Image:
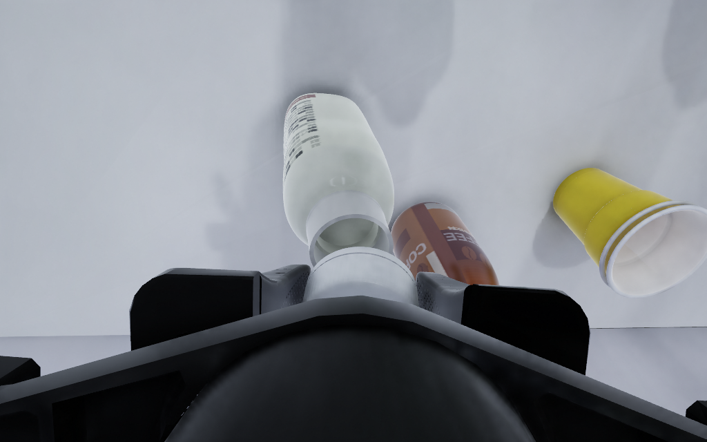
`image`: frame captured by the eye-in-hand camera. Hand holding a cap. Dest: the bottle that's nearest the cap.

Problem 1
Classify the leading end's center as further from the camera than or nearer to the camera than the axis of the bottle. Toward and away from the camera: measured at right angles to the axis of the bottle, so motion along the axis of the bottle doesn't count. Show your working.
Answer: Leading end at (361, 294), bottle at (351, 250)
Gap along the axis ≈ 22.7 mm
Pushed straight on, it lands at (352, 256)
Its miss has a component of 5.4 px further from the camera
Scale that way ≈ 2.04 px/mm
Offset = 5.4 / 2.04 = 2.6 mm
So: Further

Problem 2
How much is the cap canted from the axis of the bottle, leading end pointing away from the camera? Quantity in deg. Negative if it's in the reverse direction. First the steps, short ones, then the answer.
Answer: Leading end at (361, 294)
10 mm back along its center line: (360, 313)
If it were straight, that would be at (366, 314)
The difference has a component of 2.3 px nearer to the camera
At about 2.2 px/mm, that's 2.3 / 2.2 = 1.0 mm
Its rear end leans asin(1.0 / 10) = 6° that way, so its leading end points further from the camera
So: 6

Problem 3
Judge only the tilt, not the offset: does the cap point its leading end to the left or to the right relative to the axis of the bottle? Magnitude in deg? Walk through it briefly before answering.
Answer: Leading end at (361, 294)
10 mm back along its center line: (360, 313)
If it were straight, that would be at (366, 314)
The difference has a component of 5.5 px to the left
At about 3.05 px/mm, that's 5.5 / 3.05 = 1.8 mm
Its rear end leans asin(1.8 / 10) = 10° that way, so its leading end points to the right
So: Right, 10 deg
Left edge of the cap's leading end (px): (307, 301)
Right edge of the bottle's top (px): (393, 240)
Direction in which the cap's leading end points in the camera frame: [0.06, -0.46, 0.89]
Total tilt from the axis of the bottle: 12 deg
